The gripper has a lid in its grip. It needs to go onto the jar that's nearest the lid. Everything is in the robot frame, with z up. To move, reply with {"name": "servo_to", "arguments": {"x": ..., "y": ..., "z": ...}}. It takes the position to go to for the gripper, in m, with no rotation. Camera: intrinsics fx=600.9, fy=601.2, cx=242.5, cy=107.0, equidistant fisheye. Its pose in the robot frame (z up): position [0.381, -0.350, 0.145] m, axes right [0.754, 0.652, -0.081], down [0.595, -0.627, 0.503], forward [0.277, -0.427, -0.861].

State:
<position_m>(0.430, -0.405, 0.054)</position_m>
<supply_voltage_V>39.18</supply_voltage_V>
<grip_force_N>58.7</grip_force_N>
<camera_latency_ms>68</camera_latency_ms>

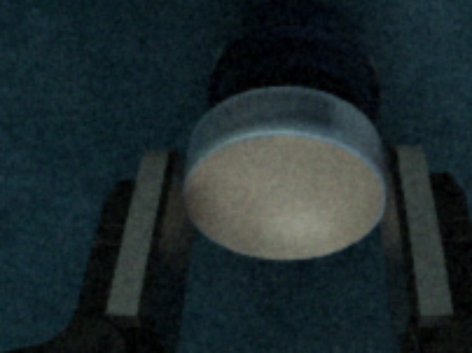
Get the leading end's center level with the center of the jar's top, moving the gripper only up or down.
{"name": "servo_to", "arguments": {"x": 0.430, "y": -0.405, "z": 0.043}}

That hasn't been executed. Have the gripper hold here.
{"name": "servo_to", "arguments": {"x": 0.430, "y": -0.405, "z": 0.054}}

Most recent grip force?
58.7 N
